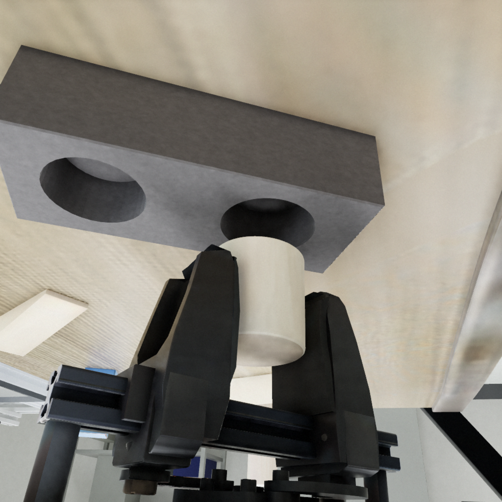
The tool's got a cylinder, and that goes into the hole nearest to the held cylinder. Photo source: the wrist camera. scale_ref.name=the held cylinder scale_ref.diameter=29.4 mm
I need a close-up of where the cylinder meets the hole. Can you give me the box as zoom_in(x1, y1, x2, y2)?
zoom_in(100, 90, 400, 390)
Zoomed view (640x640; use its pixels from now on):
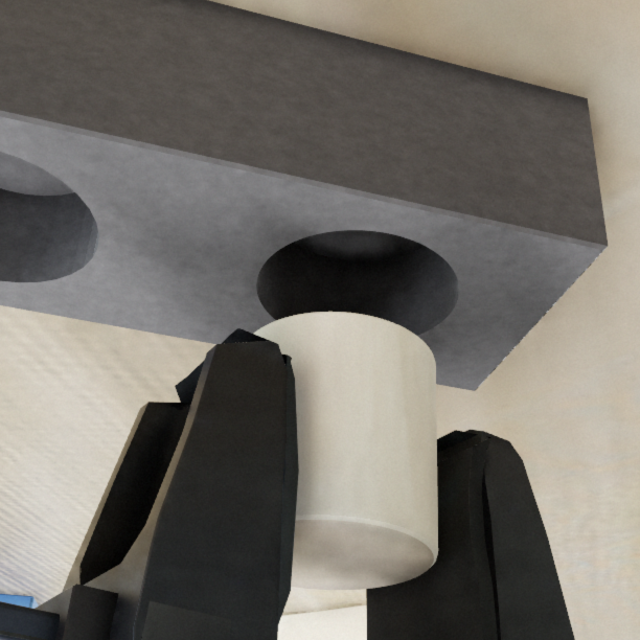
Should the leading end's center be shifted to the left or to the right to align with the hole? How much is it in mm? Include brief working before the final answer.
Leading end at (337, 364), hole at (357, 293)
Gap along the axis ≈ 14.0 mm
Pushed straight in, it lands at (340, 286)
Its miss has a component of 16.8 px to the left
Scale that way ≈ 6.32 px/mm
Offset = 16.8 / 6.32 = 2.7 mm
Final answer: 2.7 mm right
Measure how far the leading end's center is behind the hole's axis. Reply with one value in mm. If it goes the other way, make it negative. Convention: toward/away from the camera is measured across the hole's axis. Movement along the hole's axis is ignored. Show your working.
Leading end at (337, 364), hole at (357, 293)
Gap along the axis ≈ 14.0 mm
Pushed straight in, it lands at (340, 286)
Its miss has a component of 5.6 px toward the viewer
Scale that way ≈ 3.58 px/mm
Offset = 5.6 / 3.58 = 1.6 mm
Final answer: -1.6
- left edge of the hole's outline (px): (256, 289)
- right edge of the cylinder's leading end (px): (435, 368)
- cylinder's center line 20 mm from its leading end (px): (331, 488)
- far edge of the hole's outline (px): (354, 345)
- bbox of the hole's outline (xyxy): [256, 230, 458, 345]
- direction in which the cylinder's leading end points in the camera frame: [0.05, -0.85, 0.52]
